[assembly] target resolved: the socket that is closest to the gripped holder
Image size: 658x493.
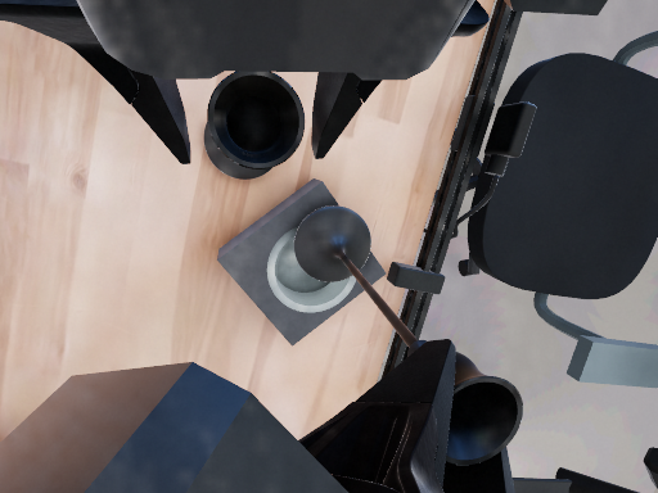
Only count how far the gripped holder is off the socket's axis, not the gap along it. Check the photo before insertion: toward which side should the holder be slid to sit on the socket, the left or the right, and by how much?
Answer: The left, 15.5 mm
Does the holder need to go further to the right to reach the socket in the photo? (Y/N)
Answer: N
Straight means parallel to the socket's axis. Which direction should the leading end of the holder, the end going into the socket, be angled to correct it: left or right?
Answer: left
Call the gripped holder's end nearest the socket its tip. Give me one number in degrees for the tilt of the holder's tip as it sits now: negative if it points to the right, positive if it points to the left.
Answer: -2°
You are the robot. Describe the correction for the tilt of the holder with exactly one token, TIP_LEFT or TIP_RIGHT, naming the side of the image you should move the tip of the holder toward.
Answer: TIP_LEFT
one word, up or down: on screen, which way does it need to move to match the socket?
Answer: down
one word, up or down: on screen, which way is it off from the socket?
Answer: up
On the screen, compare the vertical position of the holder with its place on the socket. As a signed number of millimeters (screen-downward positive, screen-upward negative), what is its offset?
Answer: -24.2 mm
